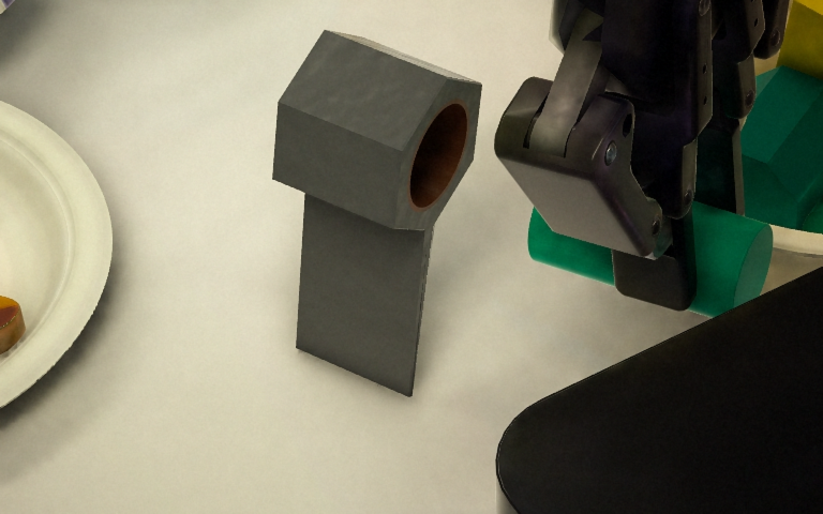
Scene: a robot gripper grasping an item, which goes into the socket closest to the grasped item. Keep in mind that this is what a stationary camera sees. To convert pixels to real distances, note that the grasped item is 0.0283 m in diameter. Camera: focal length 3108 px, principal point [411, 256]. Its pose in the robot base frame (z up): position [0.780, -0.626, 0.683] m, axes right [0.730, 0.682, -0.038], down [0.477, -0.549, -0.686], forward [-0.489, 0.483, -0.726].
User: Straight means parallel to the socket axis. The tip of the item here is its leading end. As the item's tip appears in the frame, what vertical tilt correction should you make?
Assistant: Tip tilted up
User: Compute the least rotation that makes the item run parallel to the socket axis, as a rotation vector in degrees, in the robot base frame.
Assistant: [0, 1, -4]
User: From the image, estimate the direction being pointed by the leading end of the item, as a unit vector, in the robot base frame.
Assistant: [-0.96, -0.28, -0.03]
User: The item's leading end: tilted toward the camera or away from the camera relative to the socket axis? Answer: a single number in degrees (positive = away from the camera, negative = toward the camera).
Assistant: -2
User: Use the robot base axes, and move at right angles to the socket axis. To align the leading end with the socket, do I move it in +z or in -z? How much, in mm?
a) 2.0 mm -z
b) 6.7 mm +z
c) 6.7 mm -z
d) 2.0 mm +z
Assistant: d
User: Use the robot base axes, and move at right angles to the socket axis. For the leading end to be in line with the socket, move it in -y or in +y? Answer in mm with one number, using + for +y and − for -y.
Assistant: 1.9
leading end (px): [549, 211]
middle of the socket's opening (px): [438, 155]
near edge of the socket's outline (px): [418, 147]
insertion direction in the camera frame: [-0.85, -0.36, 0.38]
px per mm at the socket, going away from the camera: 1.4
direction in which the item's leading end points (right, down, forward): [-0.89, -0.29, 0.36]
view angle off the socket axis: 67°
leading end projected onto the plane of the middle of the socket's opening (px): [435, 165]
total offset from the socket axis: 2.8 mm
